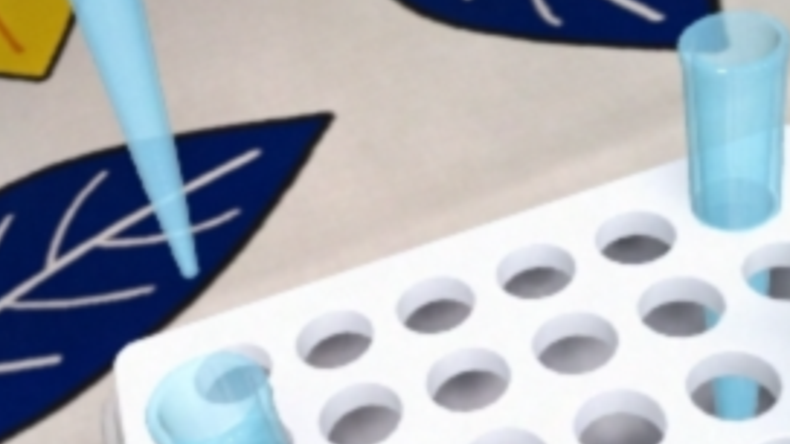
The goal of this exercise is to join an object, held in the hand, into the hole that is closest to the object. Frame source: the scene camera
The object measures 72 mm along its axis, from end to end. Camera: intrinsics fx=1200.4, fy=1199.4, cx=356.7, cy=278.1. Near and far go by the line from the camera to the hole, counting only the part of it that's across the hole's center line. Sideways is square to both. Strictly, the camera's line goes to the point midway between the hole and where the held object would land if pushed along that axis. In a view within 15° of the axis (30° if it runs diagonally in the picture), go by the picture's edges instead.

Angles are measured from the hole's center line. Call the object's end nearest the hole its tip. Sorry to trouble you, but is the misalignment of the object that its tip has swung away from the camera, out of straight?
No

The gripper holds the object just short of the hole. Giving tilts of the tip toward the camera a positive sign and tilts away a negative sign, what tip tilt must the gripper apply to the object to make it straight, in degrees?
-8°

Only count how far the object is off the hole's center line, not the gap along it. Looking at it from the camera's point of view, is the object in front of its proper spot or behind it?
behind

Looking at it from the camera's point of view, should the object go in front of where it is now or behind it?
front

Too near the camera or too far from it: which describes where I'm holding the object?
Too far from it.

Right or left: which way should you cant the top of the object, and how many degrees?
Left, 5 degrees

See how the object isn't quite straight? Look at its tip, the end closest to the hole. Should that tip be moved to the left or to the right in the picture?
Right
